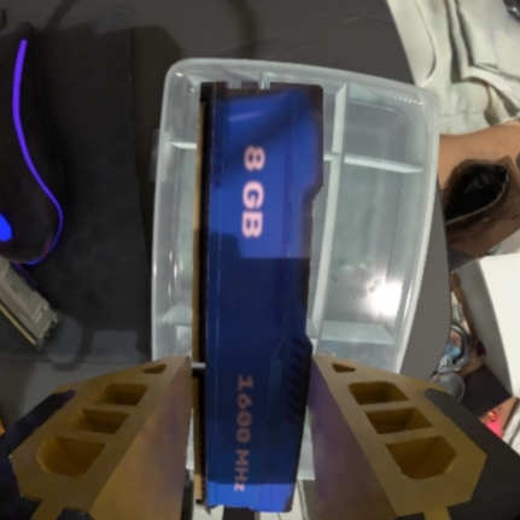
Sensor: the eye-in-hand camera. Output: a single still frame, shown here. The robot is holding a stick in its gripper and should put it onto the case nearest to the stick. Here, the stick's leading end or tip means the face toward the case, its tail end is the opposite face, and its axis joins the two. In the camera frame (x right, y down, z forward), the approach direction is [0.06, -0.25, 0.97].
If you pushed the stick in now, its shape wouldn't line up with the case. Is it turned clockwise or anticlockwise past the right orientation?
It's turned anticlockwise past it.
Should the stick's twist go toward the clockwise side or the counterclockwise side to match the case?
clockwise
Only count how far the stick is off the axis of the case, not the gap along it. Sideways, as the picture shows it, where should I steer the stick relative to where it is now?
Further right
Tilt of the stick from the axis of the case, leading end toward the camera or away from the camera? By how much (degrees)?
6 degrees away
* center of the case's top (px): (287, 307)
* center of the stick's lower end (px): (260, 324)
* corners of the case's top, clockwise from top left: (166, 56), (443, 91), (363, 481), (156, 465)
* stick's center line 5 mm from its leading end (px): (260, 329)
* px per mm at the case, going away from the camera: 3.0
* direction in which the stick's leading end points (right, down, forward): [0.06, -0.14, 0.99]
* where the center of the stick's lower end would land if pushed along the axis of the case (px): (261, 309)
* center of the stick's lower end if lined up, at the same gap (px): (290, 322)
